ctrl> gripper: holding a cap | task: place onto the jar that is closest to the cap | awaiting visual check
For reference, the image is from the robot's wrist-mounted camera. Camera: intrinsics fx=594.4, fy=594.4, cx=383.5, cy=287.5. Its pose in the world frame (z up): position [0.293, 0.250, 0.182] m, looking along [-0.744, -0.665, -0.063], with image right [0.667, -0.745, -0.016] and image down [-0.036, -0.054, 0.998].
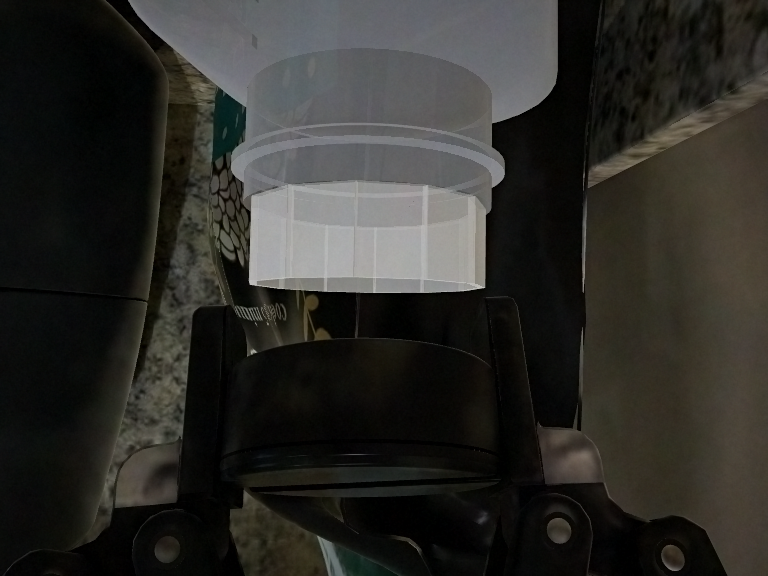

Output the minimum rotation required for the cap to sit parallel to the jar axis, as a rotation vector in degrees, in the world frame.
[13, -16, 0]
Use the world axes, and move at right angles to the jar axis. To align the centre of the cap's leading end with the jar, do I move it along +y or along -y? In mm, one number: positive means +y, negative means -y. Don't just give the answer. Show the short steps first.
Move right ≈ 0.4 mm, along [0.64, -0.77, 0.00]
Move to the far side ≈ -3.1 mm, along [-0.77, -0.64, 0.00]
y: 0.4 × -0.77 + -3.1 × -0.64 = 1.7 mm
Answer: +1.7
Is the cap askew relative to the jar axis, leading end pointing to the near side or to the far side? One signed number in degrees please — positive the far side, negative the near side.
+21
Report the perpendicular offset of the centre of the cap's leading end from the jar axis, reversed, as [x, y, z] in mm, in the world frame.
[2.7, 1.7, 0.0]
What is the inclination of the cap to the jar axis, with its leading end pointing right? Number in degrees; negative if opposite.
-1
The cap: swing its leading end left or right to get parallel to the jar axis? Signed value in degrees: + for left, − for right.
-1
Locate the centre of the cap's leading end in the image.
(362, 379)
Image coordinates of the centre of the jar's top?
(366, 286)
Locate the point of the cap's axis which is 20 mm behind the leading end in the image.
(362, 482)
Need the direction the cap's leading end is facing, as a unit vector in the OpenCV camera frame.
[-0.01, -0.91, 0.41]
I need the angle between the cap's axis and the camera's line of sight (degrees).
75°
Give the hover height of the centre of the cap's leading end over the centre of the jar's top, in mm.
18.9 mm
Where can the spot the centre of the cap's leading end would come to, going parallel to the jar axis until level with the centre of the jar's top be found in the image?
(364, 287)
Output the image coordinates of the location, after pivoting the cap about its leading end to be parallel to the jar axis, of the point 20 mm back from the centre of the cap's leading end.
(360, 480)
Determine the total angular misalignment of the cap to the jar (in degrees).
21°
